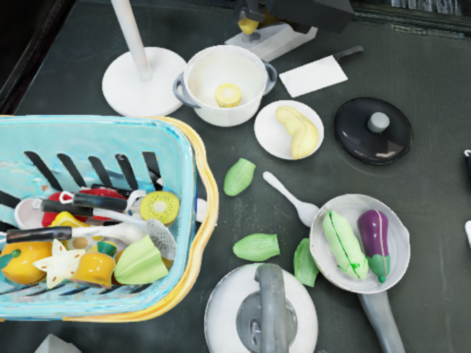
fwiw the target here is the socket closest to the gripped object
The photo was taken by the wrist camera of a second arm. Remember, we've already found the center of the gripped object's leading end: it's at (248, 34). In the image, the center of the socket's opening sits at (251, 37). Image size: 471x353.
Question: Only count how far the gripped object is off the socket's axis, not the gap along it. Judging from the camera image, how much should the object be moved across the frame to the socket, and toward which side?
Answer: 3.8 mm toward the right

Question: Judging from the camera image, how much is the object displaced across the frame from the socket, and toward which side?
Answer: 3.8 mm toward the left

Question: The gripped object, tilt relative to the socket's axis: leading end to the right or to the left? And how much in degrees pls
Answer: left, 12°

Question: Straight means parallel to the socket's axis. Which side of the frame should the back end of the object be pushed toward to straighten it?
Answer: Left

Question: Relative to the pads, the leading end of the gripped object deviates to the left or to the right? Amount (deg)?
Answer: right, 19°

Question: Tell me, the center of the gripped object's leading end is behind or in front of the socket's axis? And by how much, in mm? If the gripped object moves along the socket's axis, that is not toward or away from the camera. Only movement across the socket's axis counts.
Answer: Can't tell exactly from this view: somewhere between 0.0 mm and 13.0 mm behind. I'd look again from closer, or from another side.

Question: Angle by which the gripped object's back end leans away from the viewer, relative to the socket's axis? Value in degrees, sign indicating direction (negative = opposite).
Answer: 4
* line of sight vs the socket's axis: 60°
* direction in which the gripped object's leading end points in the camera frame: [0.01, 0.64, 0.77]
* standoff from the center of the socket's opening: 6.0 mm
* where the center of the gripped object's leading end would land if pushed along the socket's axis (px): (248, 37)
